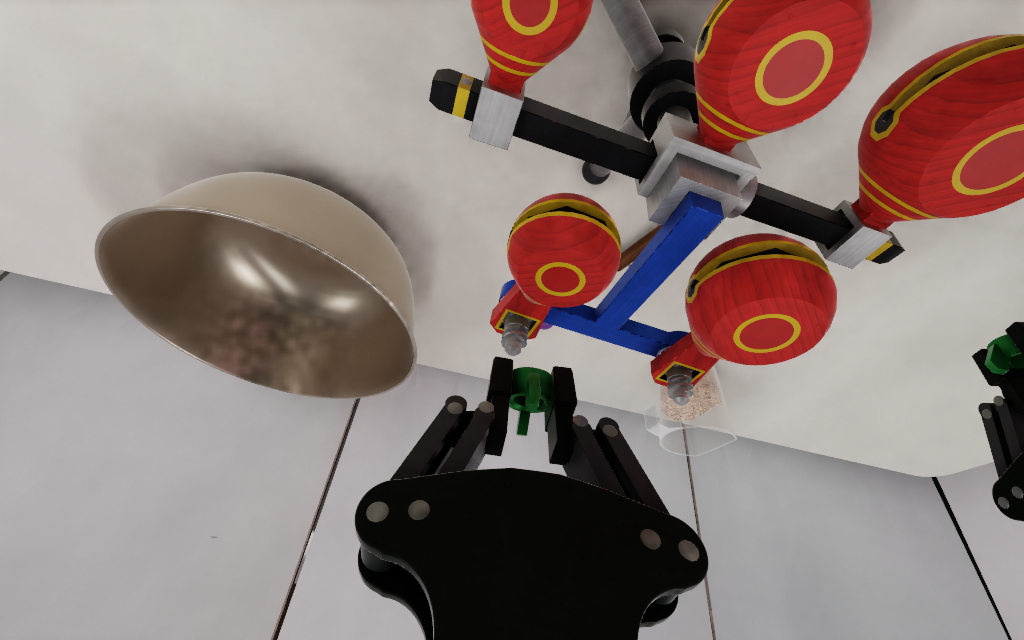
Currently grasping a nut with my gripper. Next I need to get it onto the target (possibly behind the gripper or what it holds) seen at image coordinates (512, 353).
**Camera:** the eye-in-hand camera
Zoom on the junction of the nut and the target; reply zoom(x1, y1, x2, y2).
zoom(440, 310, 570, 440)
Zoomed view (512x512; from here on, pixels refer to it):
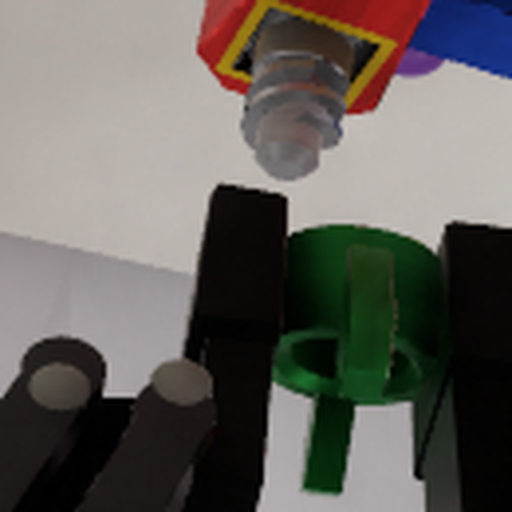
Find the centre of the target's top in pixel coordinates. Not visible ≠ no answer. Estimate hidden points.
(285, 170)
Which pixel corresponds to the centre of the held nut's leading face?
(358, 265)
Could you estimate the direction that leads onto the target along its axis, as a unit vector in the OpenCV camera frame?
[0.11, -0.78, 0.61]
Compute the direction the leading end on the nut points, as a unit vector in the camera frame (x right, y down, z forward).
[0.12, -0.82, 0.56]
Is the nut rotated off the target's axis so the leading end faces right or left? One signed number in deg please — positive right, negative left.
0
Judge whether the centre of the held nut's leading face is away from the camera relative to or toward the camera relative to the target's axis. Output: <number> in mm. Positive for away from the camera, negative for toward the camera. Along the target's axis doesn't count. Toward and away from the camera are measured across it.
-5.4
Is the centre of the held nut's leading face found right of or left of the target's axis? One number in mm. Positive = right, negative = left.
8.4
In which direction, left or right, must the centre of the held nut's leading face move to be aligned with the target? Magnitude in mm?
left, 8.4 mm
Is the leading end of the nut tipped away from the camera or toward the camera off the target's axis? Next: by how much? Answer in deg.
toward, 4°
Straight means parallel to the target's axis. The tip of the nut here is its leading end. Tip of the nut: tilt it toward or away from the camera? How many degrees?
Away, 4°
